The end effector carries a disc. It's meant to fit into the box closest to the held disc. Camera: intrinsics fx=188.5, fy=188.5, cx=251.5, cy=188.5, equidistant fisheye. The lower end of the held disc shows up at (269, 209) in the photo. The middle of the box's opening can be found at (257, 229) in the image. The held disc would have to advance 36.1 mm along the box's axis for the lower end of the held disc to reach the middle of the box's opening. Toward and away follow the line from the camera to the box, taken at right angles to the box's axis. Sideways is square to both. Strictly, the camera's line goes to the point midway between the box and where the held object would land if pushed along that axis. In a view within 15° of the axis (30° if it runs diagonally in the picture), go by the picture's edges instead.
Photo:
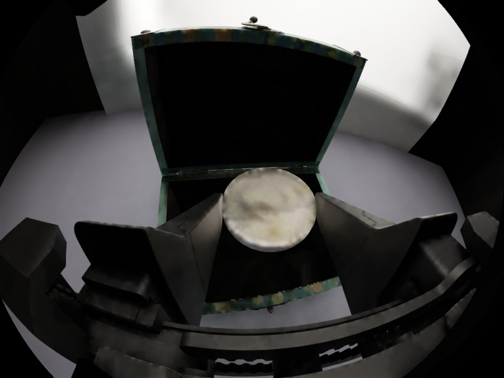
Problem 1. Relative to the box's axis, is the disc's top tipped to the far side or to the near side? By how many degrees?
Far side, 2°
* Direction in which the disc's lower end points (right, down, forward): [-0.02, 0.63, 0.78]
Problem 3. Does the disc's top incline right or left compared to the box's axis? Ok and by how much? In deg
Left, 8°
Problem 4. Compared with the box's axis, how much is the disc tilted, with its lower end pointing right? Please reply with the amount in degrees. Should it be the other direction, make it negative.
+8
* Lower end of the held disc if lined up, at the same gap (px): (266, 207)
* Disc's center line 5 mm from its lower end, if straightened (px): (270, 205)
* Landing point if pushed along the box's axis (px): (259, 230)
